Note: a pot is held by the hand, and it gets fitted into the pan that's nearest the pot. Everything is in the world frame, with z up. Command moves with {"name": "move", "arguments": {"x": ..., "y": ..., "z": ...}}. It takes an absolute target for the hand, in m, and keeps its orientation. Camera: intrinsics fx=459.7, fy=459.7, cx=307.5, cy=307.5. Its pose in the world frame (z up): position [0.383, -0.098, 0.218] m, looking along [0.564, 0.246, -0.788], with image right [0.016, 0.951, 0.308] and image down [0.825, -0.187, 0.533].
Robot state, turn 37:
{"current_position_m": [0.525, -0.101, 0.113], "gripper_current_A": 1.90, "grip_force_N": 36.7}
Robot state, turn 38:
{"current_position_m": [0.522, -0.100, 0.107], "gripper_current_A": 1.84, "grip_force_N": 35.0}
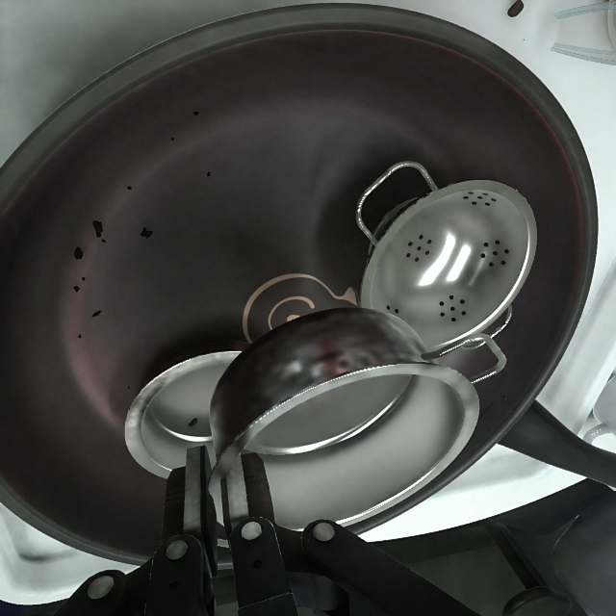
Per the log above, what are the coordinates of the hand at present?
[0.522, -0.100, 0.107]
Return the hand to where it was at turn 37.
{"name": "move", "arguments": {"x": 0.525, "y": -0.101, "z": 0.113}}
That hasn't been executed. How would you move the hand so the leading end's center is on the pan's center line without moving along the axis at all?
{"name": "move", "arguments": {"x": 0.547, "y": -0.087, "z": 0.107}}
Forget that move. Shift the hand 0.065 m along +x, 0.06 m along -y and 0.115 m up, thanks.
{"name": "move", "arguments": {"x": 0.587, "y": -0.160, "z": 0.222}}
